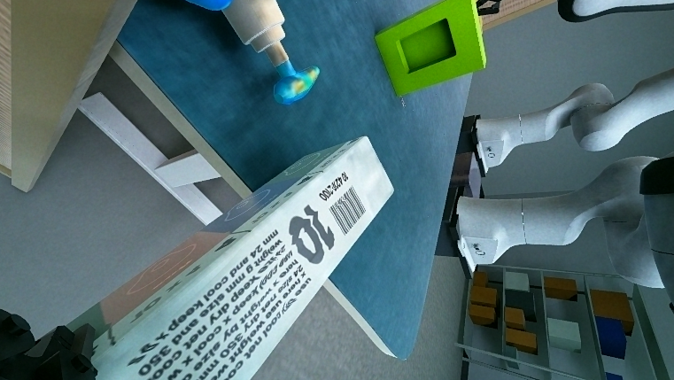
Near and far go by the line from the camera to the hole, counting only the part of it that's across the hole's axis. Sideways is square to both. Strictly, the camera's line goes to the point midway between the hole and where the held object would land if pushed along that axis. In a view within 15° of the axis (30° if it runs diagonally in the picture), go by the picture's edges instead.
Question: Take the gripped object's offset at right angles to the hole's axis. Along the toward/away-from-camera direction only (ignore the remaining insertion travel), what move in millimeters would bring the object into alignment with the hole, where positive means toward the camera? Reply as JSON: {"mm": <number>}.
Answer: {"mm": 8.2}
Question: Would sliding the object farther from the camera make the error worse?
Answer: Yes
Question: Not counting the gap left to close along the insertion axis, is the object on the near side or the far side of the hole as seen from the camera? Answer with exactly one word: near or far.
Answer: far
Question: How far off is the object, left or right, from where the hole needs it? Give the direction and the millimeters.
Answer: 2.5 mm left
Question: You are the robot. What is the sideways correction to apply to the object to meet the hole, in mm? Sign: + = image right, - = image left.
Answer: +2.5 mm
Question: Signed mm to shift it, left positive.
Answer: -2.5 mm
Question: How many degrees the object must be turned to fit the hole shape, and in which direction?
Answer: 6° clockwise
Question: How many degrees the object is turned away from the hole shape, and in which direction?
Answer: 6° counterclockwise
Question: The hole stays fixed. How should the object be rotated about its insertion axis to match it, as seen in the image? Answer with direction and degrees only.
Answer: clockwise 6 degrees
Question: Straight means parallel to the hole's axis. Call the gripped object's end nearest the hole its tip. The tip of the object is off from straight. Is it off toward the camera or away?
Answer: away
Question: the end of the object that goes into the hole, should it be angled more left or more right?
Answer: left
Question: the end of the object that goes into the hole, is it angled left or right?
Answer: right
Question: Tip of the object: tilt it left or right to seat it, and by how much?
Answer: Left by 11°
